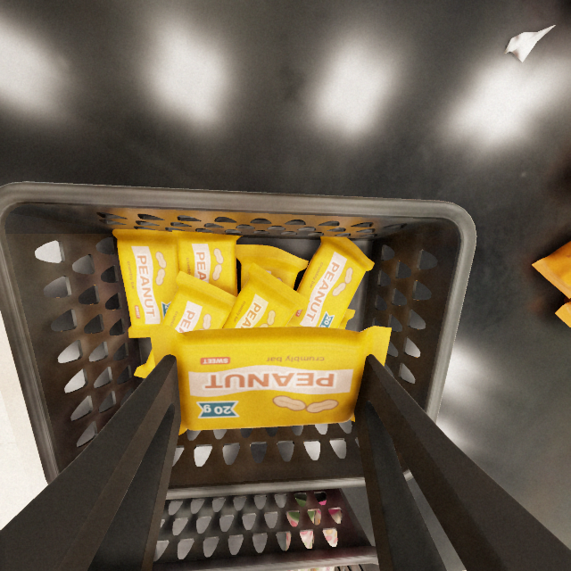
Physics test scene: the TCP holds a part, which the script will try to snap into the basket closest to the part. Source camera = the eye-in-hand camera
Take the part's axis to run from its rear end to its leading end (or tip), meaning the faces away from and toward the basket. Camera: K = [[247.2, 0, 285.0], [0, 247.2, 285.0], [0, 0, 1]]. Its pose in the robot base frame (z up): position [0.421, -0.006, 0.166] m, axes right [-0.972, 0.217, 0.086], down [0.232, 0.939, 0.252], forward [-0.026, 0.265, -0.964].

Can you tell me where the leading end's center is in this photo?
(272, 366)
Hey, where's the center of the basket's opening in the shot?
(250, 368)
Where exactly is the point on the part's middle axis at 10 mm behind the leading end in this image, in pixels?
(273, 386)
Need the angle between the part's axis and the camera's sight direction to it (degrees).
37
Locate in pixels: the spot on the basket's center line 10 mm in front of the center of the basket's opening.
(249, 382)
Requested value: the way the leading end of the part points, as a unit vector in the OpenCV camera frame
[-0.10, -0.32, 0.94]
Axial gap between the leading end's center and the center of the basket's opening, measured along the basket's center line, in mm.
25.9 mm
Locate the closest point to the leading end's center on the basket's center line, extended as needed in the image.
(246, 410)
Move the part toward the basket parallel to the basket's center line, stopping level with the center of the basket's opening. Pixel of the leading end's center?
(270, 334)
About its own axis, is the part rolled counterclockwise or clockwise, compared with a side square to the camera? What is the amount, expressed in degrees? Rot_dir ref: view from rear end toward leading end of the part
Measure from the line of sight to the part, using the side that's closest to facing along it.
5 degrees clockwise
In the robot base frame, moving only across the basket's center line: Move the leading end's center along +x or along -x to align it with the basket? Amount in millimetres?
13.0 mm +x
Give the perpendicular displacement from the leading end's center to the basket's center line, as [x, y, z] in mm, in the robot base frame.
[13.0, 14.8, 0.0]
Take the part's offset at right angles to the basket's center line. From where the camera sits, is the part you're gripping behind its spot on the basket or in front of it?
In front
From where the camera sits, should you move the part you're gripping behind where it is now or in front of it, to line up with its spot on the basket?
Behind
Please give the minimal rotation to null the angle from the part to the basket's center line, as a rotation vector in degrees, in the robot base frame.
[4, 0, 0]
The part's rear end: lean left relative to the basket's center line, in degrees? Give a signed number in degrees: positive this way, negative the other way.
-1
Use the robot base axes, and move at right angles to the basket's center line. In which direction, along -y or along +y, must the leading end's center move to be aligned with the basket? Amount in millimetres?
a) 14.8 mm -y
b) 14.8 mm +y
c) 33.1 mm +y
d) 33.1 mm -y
b
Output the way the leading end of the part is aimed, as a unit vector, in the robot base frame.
[0.00, -0.07, -1.00]
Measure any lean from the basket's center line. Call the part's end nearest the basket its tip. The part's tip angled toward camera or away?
toward
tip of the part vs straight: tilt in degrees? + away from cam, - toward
-4°
